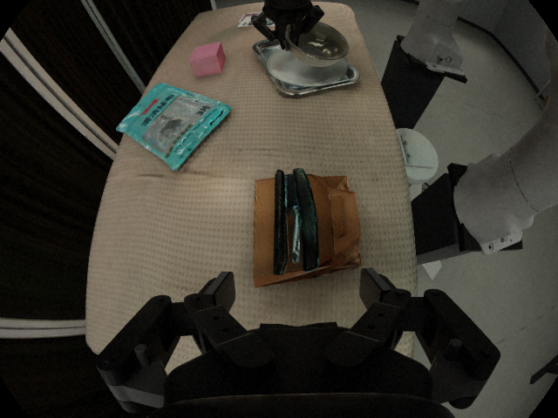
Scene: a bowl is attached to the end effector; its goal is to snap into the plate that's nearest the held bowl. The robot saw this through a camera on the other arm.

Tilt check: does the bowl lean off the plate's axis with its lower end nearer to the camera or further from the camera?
further
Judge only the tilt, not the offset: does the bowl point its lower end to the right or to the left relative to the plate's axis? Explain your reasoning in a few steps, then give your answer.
Lower end at (311, 54)
50 mm back along its center line: (317, 38)
If it were straight, that would be at (311, 35)
The difference has a component of 5.7 px to the right
At about 0.49 px/mm, that's 5.7 / 0.49 = 11.6 mm
Its upper end leans asin(11.6 / 50) = 13° that way, so its lower end points to the left
Final answer: left
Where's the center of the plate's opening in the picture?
(307, 62)
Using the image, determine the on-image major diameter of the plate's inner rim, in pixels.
76 px
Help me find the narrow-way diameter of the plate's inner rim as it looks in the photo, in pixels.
40 px
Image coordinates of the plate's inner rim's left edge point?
(269, 61)
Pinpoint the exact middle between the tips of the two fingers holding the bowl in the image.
(288, 45)
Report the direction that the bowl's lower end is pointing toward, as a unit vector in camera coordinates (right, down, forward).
[-0.15, 0.14, 0.98]
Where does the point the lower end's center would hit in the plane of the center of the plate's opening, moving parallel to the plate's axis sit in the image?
(310, 63)
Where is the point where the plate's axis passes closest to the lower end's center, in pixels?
(307, 53)
